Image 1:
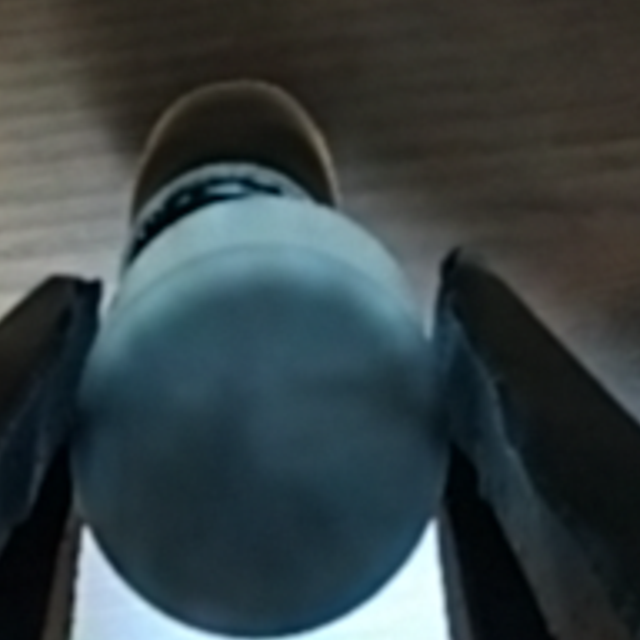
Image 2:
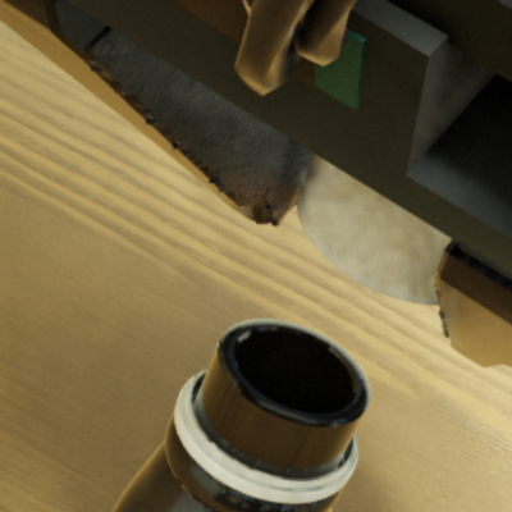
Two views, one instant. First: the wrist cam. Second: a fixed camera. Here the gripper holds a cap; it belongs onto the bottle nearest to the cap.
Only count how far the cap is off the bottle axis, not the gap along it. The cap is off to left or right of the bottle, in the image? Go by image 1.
Right
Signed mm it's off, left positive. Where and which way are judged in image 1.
-5.3 mm
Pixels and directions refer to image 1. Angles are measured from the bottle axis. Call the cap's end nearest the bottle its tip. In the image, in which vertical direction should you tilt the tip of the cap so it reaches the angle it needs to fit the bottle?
Down
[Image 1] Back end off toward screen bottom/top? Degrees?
Toward screen bottom, 7°
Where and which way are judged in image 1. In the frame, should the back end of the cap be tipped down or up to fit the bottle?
up
